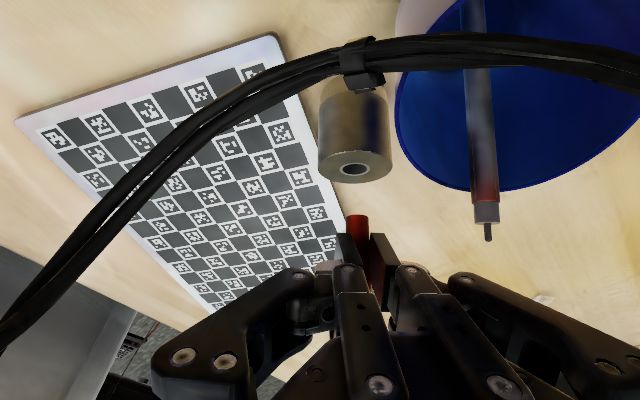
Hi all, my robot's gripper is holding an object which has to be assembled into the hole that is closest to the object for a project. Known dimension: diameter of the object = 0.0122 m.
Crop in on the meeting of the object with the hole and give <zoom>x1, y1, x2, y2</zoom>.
<zoom>280, 130, 440, 290</zoom>
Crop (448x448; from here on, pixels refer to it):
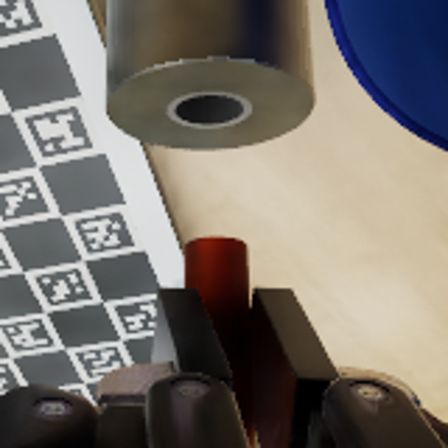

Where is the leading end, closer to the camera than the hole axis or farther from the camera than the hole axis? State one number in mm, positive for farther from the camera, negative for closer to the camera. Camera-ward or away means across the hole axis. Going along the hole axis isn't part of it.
-5

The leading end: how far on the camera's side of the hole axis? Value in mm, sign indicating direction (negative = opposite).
5

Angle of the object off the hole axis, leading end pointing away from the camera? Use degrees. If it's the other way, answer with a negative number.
-1

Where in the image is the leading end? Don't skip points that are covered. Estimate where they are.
[215, 244]

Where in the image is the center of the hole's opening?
[209, 110]

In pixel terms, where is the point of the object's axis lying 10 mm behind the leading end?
[216, 296]

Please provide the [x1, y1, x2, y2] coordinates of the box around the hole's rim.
[175, 95, 244, 124]

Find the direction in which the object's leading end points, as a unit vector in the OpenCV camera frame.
[0.01, -0.94, 0.33]

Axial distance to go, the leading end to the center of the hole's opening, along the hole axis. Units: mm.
30 mm

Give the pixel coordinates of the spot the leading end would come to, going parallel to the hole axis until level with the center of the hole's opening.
[211, 99]

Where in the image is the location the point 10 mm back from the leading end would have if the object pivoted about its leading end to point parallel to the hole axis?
[216, 295]

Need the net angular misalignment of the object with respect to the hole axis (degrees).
1
